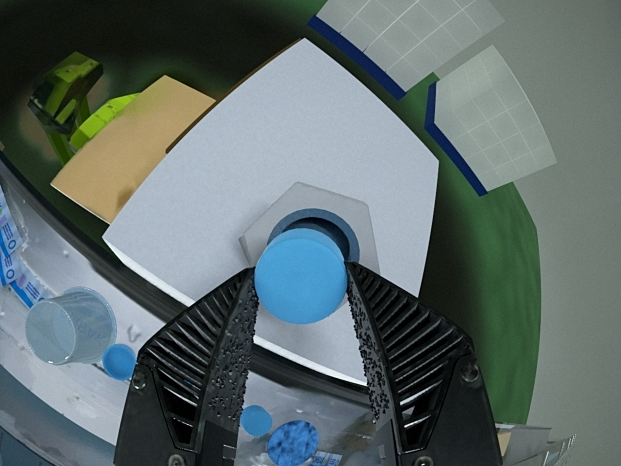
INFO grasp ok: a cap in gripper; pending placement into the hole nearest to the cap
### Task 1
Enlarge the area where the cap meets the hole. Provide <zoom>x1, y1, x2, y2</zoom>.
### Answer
<zoom>210, 120, 390, 300</zoom>
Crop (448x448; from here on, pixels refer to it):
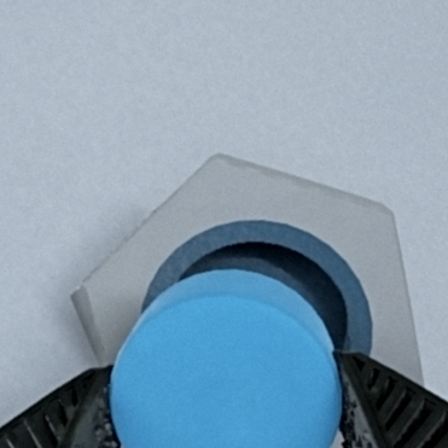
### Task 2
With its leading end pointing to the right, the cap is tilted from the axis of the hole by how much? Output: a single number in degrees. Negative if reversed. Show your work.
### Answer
Leading end at (230, 374)
10 mm back along its center line: (226, 395)
If it were straight, that would be at (224, 399)
The difference has a component of 1.2 px to the right
At about 6.94 px/mm, that's 1.2 / 6.94 = 0.2 mm
Its tail end leans asin(0.2 / 10) = 1° that way, so its leading end points to the left
So: -1
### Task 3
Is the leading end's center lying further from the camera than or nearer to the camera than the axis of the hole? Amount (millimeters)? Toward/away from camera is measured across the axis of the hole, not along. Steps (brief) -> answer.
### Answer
Leading end at (230, 374), hole at (255, 336)
Gap along the axis ≈ 28.9 mm
Pushed straight in, it lands at (242, 321)
Its miss has a component of 12.3 px nearer to the camera
Scale that way ≈ 4.75 px/mm
Offset = 12.3 / 4.75 = 2.6 mm
So: Nearer, 2.6 mm
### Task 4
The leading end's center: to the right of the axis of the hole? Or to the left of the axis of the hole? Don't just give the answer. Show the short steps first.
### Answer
Leading end at (230, 374), hole at (255, 336)
Gap along the axis ≈ 28.9 mm
Pushed straight in, it lands at (242, 321)
Its miss has a component of 15.1 px to the left
Scale that way ≈ 5.0 px/mm
Offset = 15.1 / 5.0 = 3.0 mm
So: Left
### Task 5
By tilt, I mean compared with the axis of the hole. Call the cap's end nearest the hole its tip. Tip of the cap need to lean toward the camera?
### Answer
Yes
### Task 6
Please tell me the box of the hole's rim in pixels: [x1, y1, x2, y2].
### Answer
[160, 242, 351, 423]
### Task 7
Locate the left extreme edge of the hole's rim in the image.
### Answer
(160, 317)
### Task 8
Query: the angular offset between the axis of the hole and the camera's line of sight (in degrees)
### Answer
18°
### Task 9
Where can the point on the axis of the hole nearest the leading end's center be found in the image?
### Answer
(246, 392)
